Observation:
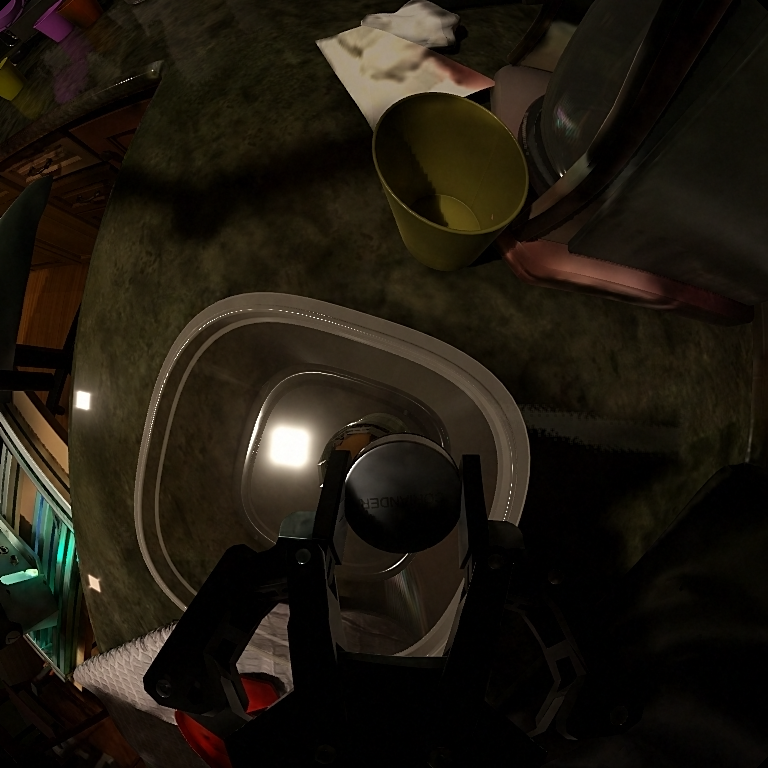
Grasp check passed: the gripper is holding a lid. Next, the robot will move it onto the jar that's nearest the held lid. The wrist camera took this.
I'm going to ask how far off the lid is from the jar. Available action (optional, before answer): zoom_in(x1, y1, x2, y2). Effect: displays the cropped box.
zoom_in(210, 340, 530, 660)
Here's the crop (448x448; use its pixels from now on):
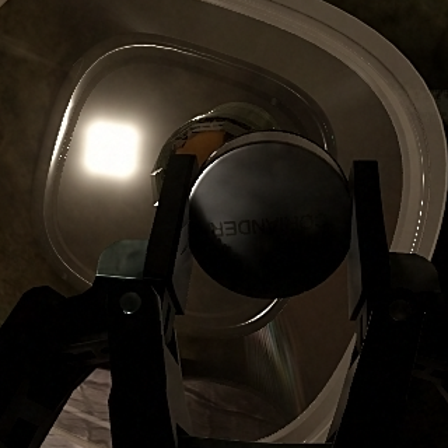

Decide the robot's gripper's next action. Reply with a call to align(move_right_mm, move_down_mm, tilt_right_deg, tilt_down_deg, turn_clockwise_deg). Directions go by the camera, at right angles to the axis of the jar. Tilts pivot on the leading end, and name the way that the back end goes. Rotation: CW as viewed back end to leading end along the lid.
align(-17.4, -3.7, 0, -3, 0)

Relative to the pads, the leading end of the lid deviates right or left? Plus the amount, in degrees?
0 deg
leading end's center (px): [270, 207]
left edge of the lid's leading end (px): [190, 205]
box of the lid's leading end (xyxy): [191, 128, 351, 279]
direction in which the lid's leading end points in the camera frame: [0.09, -0.03, 1.00]
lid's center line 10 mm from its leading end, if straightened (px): [269, 217]
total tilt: 3 deg
